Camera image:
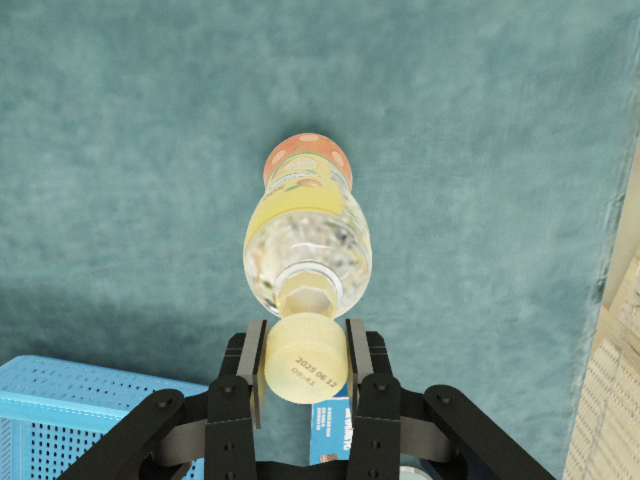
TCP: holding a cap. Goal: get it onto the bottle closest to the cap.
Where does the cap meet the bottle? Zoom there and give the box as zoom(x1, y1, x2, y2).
zoom(220, 280, 380, 440)
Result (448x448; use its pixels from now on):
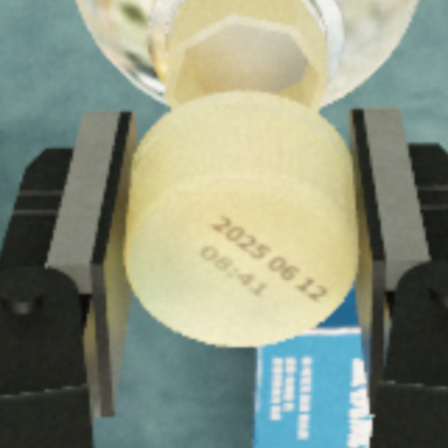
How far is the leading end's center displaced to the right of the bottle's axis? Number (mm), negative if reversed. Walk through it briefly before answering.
Leading end at (242, 179), bottle at (246, 87)
Gap along the axis ≈ 23.5 mm
Pushed straight on, it lands at (242, 88)
Its miss has a component of 3.4 px to the left
Scale that way ≈ 6.56 px/mm
Offset = 3.4 / 6.56 = 0.5 mm
Answer: -0.5
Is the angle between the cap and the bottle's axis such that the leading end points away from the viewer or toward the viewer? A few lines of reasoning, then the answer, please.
Leading end at (242, 179)
10 mm back along its center line: (242, 230)
If it were straight, that would be at (242, 225)
The difference has a component of 5.7 px away from the viewer
At about 6.25 px/mm, that's 5.7 / 6.25 = 0.9 mm
Its tail end leans asin(0.9 / 10) = 5° that way, so its leading end points toward the viewer
Answer: Toward
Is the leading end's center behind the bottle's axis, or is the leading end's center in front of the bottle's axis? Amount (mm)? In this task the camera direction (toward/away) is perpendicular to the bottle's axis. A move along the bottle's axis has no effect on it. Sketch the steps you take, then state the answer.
Leading end at (242, 179), bottle at (246, 87)
Gap along the axis ≈ 23.5 mm
Pushed straight on, it lands at (242, 88)
Its miss has a component of 1.4 px away from the viewer
Scale that way ≈ 5.62 px/mm
Offset = 1.4 / 5.62 = 0.2 mm
Answer: Behind, 0.2 mm
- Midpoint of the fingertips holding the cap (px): (243, 192)
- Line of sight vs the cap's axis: 41°
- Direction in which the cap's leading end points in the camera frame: [-0.02, -0.48, 0.88]
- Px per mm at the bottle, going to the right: 6.6
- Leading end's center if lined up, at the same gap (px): (246, 178)
